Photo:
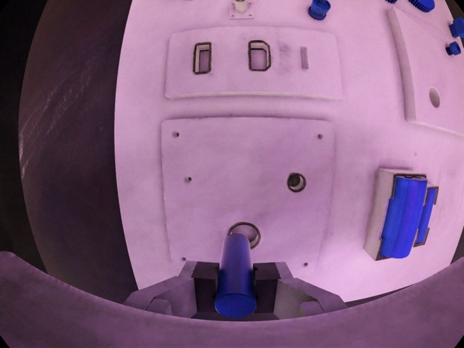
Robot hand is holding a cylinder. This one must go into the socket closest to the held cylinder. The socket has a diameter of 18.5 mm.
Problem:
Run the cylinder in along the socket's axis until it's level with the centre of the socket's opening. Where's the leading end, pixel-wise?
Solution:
[238, 233]
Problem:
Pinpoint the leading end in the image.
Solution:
[236, 244]
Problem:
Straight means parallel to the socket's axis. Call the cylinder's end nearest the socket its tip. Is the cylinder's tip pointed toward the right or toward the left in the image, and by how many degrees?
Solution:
Toward the left, 4°
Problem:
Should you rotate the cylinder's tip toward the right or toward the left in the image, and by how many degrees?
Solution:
Toward the right, 4°
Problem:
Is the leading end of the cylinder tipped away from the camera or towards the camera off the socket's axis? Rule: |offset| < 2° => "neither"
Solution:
neither
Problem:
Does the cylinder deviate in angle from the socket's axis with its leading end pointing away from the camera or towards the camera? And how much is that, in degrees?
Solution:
towards, 1°
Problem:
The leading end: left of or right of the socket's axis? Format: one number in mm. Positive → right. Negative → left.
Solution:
-4.1
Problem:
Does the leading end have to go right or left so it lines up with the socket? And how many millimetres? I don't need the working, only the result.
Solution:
right, 4.1 mm
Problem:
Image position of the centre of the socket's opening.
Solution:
[244, 237]
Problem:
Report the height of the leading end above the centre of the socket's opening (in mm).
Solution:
15.0 mm
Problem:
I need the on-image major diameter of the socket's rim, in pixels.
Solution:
28 px
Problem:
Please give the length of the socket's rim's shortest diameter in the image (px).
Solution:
24 px
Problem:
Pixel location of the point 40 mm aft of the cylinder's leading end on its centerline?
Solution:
[235, 291]
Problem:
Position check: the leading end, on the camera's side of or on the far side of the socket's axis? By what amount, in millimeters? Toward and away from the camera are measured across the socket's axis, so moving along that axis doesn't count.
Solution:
camera's side, 2.3 mm
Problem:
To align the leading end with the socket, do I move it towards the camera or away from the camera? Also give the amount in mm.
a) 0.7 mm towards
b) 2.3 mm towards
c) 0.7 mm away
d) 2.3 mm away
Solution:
d
